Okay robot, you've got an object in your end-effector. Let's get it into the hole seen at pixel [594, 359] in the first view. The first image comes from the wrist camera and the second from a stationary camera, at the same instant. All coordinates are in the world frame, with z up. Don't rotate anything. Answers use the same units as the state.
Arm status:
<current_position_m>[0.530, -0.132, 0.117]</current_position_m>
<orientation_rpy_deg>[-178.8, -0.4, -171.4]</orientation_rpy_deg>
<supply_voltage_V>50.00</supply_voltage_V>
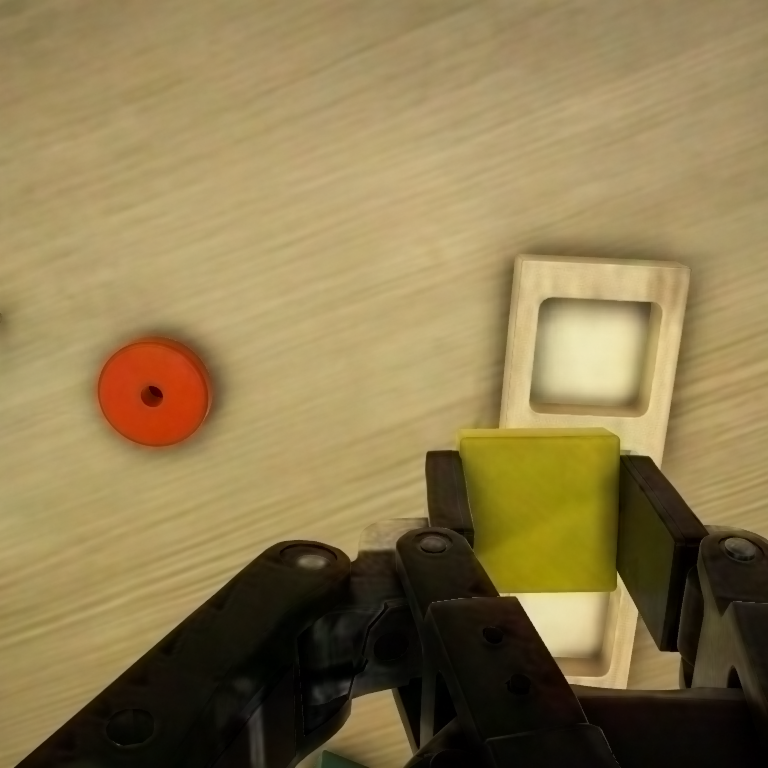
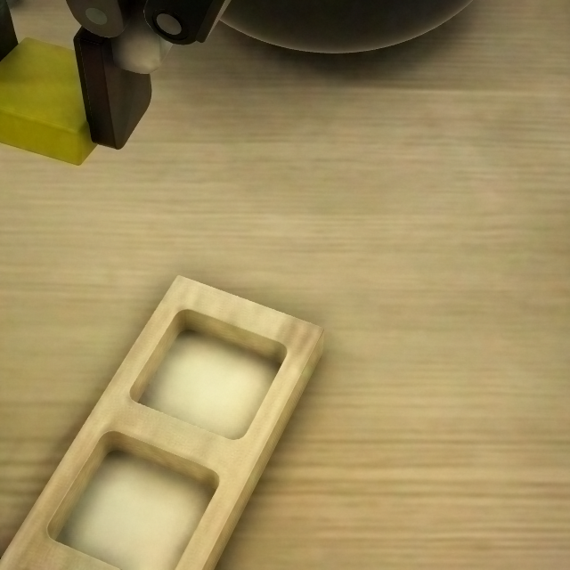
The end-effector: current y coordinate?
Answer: -0.132 m
